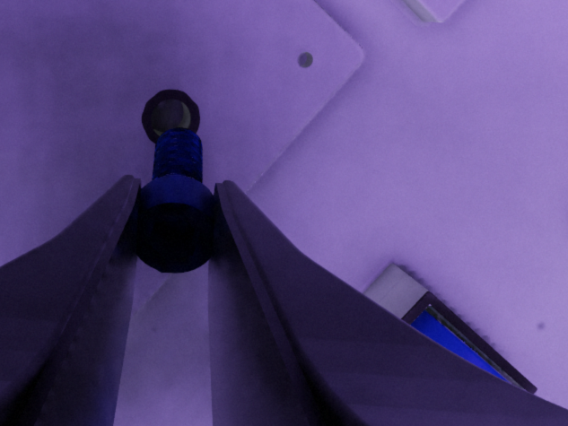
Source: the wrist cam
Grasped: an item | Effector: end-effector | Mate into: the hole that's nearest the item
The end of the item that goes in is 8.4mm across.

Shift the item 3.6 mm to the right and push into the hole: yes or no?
No. Swing the item's rear end 10° to the right and 18° toward the top of the picture, pivoting on its leading end. Then make that move, and push it straight in.
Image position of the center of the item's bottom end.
[178, 146]
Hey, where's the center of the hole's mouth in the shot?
[171, 119]
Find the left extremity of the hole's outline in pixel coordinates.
[150, 119]
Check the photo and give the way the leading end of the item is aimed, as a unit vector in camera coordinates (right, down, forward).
[0.06, -0.52, 0.85]
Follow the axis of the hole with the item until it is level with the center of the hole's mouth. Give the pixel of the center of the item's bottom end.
[154, 118]
